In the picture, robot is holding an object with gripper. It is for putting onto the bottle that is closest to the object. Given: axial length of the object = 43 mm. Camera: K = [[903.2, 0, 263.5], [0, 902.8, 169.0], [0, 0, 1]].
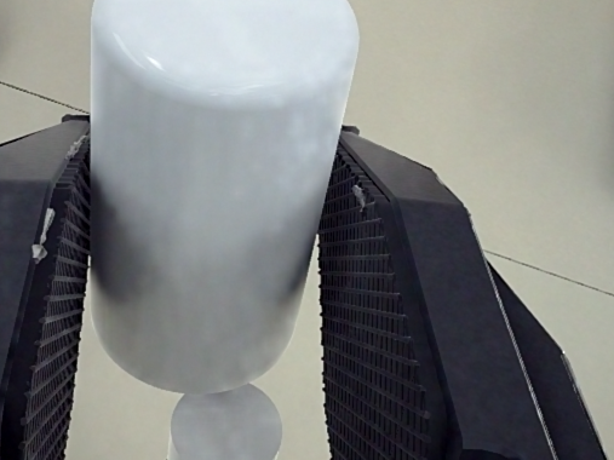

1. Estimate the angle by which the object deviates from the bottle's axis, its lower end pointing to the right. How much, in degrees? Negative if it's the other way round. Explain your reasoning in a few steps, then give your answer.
Lower end at (194,306)
30 mm back along its center line: (216,113)
If it were straight, that would be at (215,118)
The difference has a component of 0.2 px to the right
At about 10.68 px/mm, that's 0.2 / 10.68 = 0.0 mm
Its top leans asin(0.0 / 30) = 0° that way
Answer: 0

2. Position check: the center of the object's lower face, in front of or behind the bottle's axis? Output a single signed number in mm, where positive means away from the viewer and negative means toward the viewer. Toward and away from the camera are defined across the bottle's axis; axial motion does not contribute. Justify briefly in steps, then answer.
Lower end at (194,306), bottle at (227,423)
Gap along the axis ≈ 17.6 mm
Pushed straight on, it lands at (185,385)
Its miss has a component of 32.5 px away from the viewer
Scale that way ≈ 6.95 px/mm
Offset = 32.5 / 6.95 = 4.7 mm
Answer: 4.7

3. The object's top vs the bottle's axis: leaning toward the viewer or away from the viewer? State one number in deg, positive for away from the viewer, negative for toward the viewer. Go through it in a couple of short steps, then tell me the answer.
If it were straight, the object would be seen about 36° from end-on
It's seen about 37° from end-on
Its top leans 37 - 36 = 1° away from the viewer, so its lower end points toward the viewer
Answer: 1

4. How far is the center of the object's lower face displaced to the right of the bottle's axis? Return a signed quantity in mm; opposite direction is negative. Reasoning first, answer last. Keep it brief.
Lower end at (194,306), bottle at (227,423)
Gap along the axis ≈ 17.6 mm
Pushed straight on, it lands at (185,385)
Its miss has a component of 46.7 px to the left
Scale that way ≈ 7.74 px/mm
Offset = 46.7 / 7.74 = 6.0 mm
Answer: -6.0

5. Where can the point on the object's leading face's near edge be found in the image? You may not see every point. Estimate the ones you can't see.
(179,395)

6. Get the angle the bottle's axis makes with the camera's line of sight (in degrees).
29 deg

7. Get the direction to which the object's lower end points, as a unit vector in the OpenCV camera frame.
[-0.12, 0.71, 0.69]
